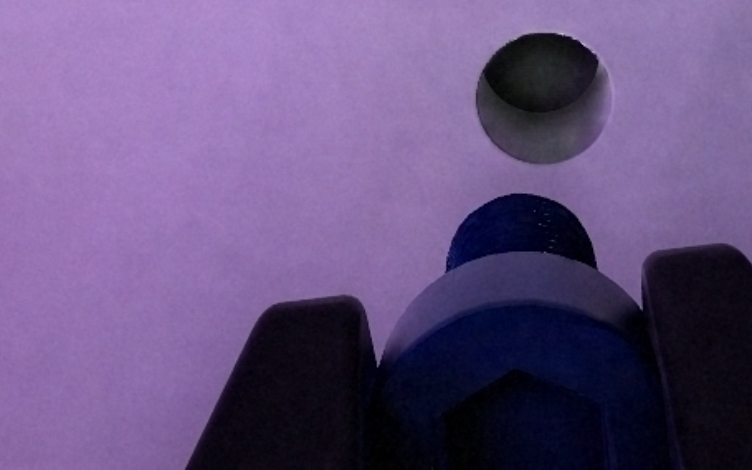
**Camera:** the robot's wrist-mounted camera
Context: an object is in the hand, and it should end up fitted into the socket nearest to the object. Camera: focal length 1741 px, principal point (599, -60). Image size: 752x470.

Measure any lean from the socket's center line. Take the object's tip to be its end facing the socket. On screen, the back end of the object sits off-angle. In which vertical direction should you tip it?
Down
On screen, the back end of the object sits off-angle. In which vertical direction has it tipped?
Up
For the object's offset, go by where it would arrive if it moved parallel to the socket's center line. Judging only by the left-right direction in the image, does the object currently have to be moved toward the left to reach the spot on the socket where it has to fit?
No
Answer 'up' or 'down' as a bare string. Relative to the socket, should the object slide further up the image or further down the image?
up
